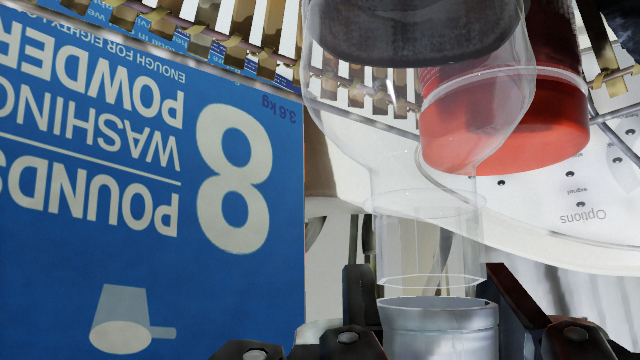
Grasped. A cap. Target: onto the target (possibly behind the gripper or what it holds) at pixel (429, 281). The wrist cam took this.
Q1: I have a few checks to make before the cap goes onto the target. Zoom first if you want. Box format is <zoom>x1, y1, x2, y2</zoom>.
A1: <zoom>320, 170, 510, 360</zoom>
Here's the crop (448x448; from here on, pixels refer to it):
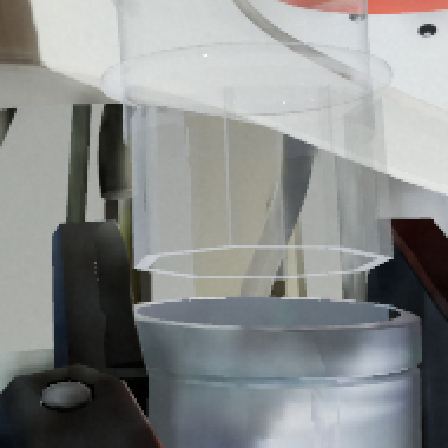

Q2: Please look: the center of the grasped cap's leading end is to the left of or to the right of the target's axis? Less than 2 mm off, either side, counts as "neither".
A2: neither

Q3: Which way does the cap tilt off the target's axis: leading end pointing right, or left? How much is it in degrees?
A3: right, 2°

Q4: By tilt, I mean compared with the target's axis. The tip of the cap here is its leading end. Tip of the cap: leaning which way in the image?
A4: Right

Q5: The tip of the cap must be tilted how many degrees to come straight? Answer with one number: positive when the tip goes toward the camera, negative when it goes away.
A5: -12°

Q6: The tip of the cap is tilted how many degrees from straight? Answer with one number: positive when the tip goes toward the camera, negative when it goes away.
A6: +12°

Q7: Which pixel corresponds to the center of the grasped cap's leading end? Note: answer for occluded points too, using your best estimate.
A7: (266, 311)

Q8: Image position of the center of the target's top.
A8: (258, 263)

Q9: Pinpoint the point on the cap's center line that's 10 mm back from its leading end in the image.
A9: (267, 409)

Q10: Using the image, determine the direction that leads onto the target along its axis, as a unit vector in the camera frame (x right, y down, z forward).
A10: [0.00, -0.96, 0.29]

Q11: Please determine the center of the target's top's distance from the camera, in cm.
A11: 15.4 cm

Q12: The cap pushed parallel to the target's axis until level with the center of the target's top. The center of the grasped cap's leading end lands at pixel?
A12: (264, 268)
